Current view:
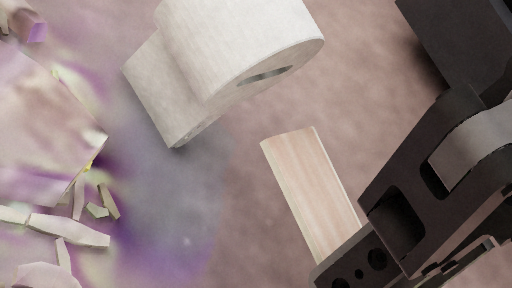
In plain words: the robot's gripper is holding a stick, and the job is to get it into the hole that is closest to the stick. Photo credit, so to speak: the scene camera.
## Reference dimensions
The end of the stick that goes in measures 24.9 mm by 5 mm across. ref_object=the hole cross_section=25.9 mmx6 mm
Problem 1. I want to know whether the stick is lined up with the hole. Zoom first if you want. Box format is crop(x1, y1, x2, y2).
crop(160, 30, 410, 280)
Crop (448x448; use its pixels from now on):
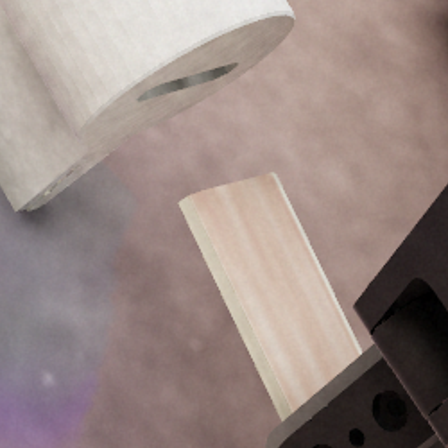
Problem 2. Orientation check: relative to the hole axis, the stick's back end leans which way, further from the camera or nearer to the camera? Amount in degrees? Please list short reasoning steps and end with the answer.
If it were straight, the stick would be seen about 81° from end-on
It's seen about 81° from end-on
Its back end leans 81 - 81 = 0°
So: 0 degrees
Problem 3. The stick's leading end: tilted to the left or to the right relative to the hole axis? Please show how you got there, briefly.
Leading end at (227, 187)
30 mm back along its center line: (303, 345)
If it were straight, that would be at (316, 338)
The difference has a component of 14.1 px to the left
At about 5.91 px/mm, that's 14.1 / 5.91 = 2.4 mm
Its back end leans asin(2.4 / 30) = 5° that way, so its leading end points to the right
So: right
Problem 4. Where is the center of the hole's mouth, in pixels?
(188, 81)
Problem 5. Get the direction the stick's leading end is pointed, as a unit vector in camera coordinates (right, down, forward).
[-0.42, -0.89, 0.16]
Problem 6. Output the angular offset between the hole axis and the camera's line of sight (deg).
78
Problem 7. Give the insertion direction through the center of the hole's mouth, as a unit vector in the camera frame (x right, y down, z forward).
[-0.49, -0.86, 0.16]
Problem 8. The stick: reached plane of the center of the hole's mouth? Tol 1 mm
no
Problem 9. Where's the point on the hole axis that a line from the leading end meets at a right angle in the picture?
(243, 175)
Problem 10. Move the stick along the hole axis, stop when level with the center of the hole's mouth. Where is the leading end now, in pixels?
(173, 94)
